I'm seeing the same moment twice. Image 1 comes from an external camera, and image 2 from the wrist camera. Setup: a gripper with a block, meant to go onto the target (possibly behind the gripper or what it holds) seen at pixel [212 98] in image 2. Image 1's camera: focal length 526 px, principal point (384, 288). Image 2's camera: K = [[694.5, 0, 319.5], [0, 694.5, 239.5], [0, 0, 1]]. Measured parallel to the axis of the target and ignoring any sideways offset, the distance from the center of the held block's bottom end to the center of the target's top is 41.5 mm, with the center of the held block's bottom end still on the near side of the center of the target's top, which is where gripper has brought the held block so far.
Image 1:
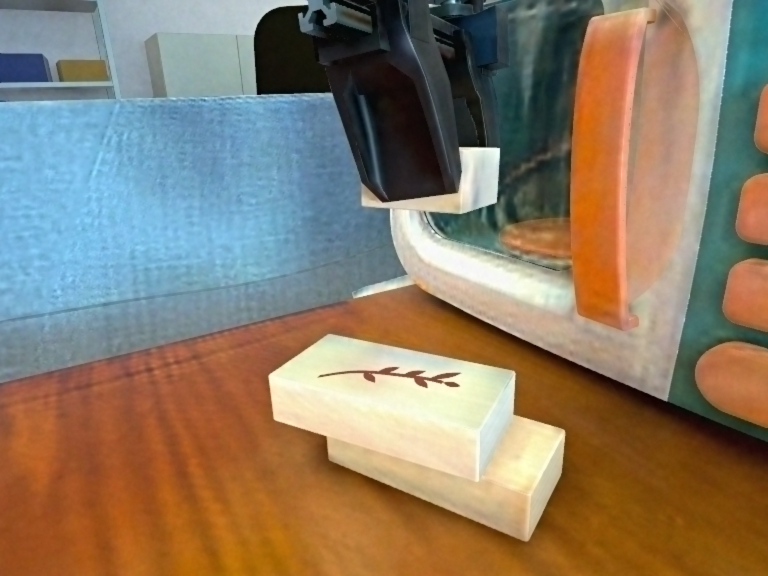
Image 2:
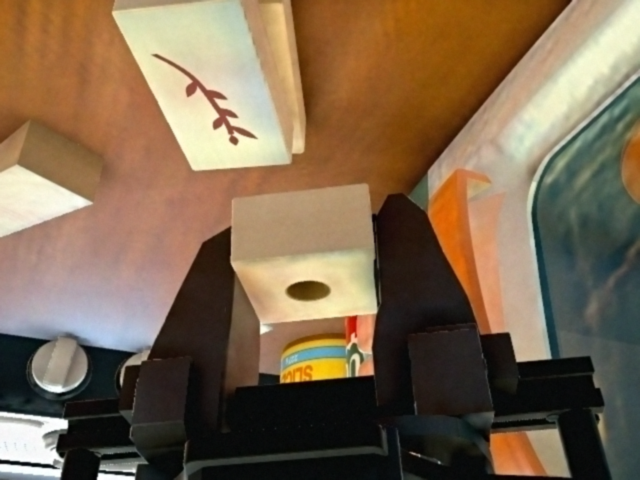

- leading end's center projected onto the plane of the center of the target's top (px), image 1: (431, 335)
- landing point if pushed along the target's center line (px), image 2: (315, 91)
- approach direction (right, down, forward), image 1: [0.04, 0.94, 0.33]
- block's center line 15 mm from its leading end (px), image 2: (311, 286)
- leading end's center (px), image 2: (309, 227)
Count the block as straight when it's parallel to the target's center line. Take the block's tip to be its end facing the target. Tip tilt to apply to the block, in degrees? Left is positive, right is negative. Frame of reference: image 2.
-4°
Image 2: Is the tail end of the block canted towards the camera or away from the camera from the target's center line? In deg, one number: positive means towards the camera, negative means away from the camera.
1
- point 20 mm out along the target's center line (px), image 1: (388, 304)
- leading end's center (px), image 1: (431, 204)
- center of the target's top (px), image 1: (390, 372)
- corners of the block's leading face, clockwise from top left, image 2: (231, 197), (367, 182), (376, 254), (260, 265)
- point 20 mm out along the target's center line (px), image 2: (204, 159)
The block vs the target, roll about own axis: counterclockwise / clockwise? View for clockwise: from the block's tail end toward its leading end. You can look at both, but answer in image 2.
clockwise
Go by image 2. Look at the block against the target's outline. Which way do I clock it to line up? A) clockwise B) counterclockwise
B
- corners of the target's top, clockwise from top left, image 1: (266, 375), (328, 332), (517, 370), (480, 431)
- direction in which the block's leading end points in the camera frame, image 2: [-0.04, -0.85, 0.52]
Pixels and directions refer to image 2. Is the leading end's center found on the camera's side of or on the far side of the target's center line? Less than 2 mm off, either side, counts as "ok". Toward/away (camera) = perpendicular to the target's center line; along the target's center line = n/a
camera's side
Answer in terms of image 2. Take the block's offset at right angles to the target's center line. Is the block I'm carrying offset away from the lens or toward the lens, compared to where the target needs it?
It's offset toward the lens.
